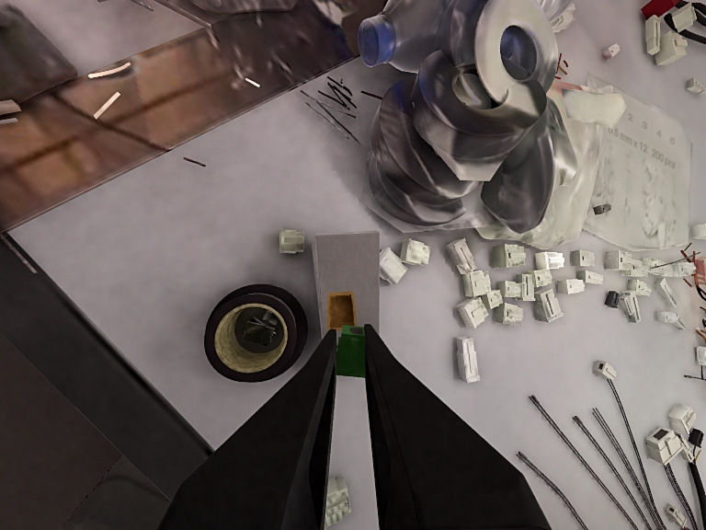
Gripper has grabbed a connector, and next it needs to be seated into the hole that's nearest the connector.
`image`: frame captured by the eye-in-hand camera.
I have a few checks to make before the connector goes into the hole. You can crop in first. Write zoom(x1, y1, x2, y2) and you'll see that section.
zoom(290, 260, 400, 370)
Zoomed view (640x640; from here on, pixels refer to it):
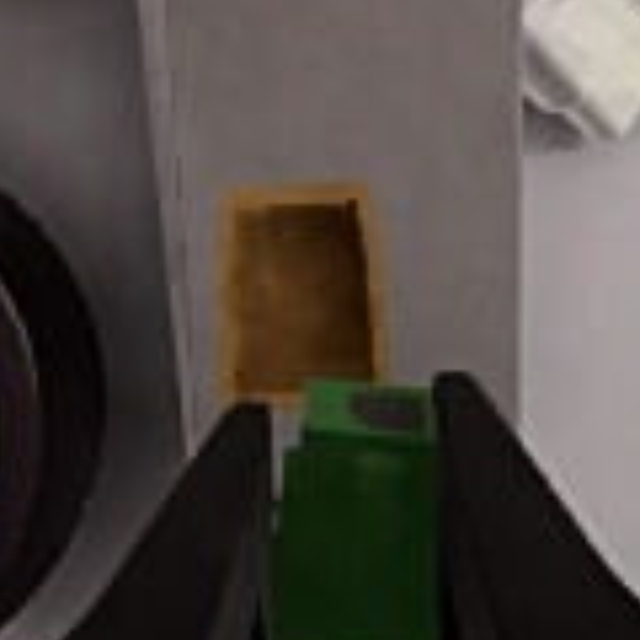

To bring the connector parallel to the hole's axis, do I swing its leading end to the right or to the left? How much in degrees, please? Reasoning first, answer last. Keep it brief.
Leading end at (364, 492)
10 mm back along its center line: (366, 571)
If it were straight, that would be at (378, 569)
The difference has a component of 12.2 px to the left
At about 13.15 px/mm, that's 12.2 / 13.15 = 0.9 mm
Its tail end leans asin(0.9 / 10) = 5° that way, so its leading end points to the right
Final answer: Left, 5°

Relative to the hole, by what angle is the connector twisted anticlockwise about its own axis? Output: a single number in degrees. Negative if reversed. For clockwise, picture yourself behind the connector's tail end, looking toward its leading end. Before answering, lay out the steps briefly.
Across its leading end, its midline runs from (281, 483) to (448, 500)
Matched to the hole, that would run from (280, 495) to (449, 489)
So it's rolled about 9° clockwise
Final answer: -9

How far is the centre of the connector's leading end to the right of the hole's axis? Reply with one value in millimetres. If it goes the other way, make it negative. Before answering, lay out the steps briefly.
Leading end at (364, 492), hole at (301, 299)
Gap along the axis ≈ 35.9 mm
Pushed straight in, it lands at (330, 297)
Its miss has a component of 29.5 px to the right
Scale that way ≈ 9.29 px/mm
Offset = 29.5 / 9.29 = 3.2 mm
Final answer: 3.2

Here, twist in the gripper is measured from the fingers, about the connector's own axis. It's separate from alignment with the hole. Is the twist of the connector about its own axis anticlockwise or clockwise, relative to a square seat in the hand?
Clockwise

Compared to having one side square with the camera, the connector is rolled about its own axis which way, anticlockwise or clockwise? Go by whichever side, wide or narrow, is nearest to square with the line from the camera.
Clockwise
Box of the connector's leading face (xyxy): [267, 370, 466, 607]
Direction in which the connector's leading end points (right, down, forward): [-0.01, -0.28, 0.96]
